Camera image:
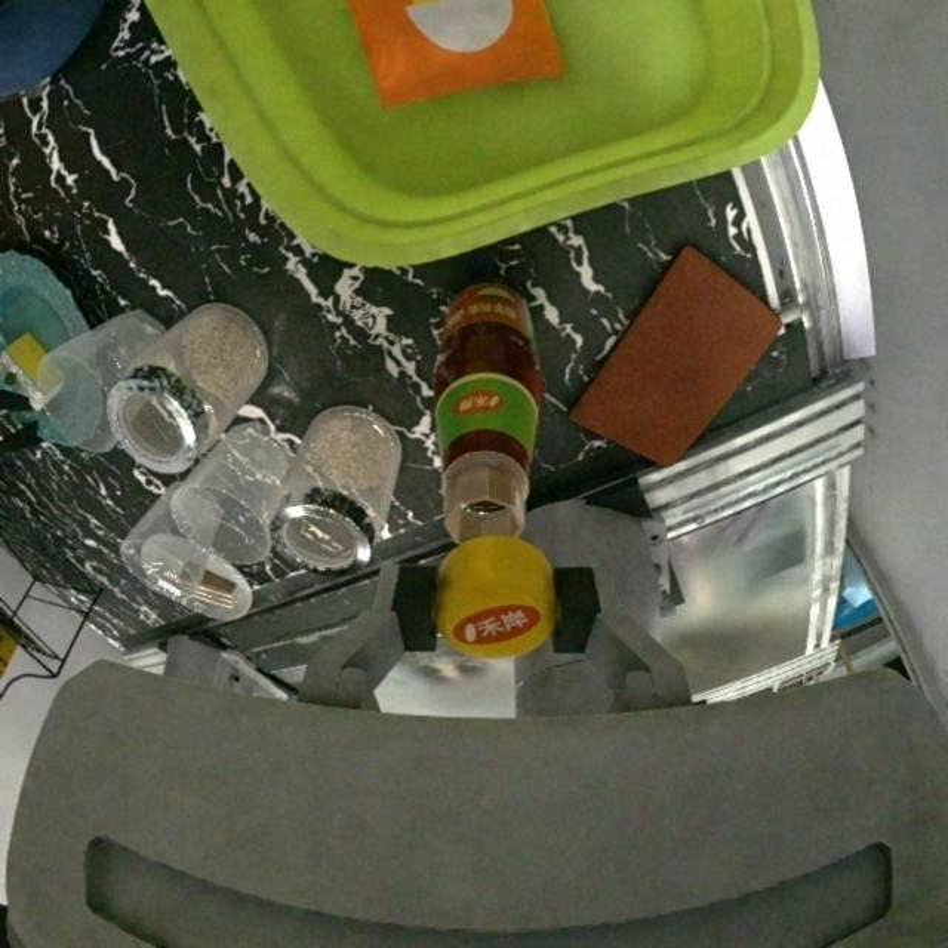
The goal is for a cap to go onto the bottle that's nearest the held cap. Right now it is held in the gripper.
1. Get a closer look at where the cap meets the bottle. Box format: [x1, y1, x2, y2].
[340, 350, 640, 650]
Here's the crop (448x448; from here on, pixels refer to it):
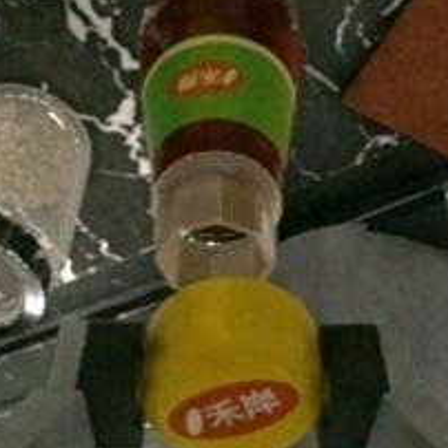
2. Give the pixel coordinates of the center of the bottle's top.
(214, 262)
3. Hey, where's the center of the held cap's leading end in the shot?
(231, 342)
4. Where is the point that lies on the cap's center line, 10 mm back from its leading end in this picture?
(231, 381)
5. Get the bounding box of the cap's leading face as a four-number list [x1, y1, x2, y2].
[147, 276, 316, 398]
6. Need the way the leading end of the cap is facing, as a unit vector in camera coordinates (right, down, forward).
[0.03, -0.50, 0.86]
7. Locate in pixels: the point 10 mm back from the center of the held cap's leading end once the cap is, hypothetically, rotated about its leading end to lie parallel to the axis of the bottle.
(231, 387)
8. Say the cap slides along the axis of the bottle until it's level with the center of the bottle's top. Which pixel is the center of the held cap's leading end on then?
(231, 245)
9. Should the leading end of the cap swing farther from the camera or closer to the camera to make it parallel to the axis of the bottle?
Closer
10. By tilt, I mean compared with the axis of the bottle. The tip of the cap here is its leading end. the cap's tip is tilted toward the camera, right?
no
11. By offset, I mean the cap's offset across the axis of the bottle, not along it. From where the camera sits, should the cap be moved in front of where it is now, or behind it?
behind
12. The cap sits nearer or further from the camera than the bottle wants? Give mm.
Nearer, 5.1 mm.
